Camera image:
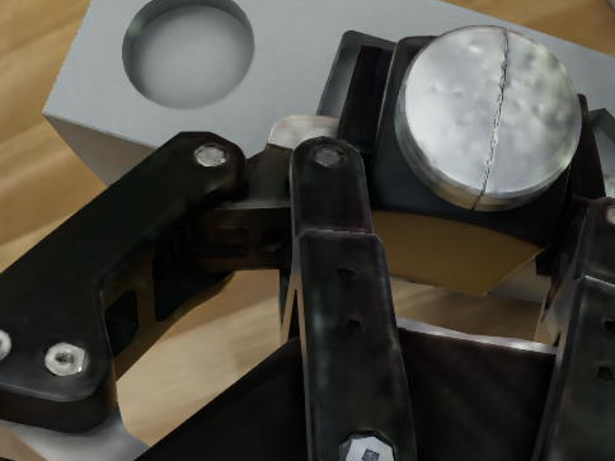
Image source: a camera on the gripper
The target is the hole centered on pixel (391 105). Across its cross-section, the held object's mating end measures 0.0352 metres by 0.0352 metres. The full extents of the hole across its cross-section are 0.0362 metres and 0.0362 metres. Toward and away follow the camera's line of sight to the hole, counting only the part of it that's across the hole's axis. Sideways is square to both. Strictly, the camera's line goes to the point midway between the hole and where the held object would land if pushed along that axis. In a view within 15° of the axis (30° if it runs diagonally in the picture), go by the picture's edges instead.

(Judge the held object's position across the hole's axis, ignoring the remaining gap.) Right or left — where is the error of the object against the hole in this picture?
Right

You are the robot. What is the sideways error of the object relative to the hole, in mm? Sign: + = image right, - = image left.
+19 mm

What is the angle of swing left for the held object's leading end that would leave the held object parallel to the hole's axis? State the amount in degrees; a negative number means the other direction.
1

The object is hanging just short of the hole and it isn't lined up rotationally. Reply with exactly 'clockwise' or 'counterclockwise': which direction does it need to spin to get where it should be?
clockwise

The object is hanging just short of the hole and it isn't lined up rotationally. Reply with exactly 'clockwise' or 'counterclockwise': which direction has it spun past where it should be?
counterclockwise

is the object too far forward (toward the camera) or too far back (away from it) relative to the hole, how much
too far forward, 25 mm

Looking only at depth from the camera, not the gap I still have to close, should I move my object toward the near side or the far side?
Toward the far side.

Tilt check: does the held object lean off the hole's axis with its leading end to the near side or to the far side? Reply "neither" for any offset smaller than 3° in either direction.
neither

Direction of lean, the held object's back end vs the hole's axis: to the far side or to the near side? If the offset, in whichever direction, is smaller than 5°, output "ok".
ok

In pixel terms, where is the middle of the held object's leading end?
x=427, y=213

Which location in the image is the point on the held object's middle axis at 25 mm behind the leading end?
x=445, y=183

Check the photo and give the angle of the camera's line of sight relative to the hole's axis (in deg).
22°

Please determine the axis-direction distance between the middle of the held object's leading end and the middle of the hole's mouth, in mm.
9 mm

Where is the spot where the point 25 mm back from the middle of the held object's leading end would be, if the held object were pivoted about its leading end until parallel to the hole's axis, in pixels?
x=446, y=185

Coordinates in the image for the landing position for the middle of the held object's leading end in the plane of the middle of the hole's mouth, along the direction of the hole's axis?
x=421, y=221
